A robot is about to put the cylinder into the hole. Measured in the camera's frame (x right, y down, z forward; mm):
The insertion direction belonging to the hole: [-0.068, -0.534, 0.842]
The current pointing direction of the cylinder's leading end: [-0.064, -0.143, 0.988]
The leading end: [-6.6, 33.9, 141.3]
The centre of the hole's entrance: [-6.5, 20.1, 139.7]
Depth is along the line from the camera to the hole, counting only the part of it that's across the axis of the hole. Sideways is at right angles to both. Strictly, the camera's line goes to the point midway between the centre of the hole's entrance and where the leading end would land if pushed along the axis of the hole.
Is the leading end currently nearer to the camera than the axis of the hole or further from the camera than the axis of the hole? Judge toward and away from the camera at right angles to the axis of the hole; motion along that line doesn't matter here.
further
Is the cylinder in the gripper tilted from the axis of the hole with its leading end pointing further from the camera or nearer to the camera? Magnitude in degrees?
24° further
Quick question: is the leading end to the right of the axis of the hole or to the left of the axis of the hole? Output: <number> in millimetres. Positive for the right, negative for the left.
-1
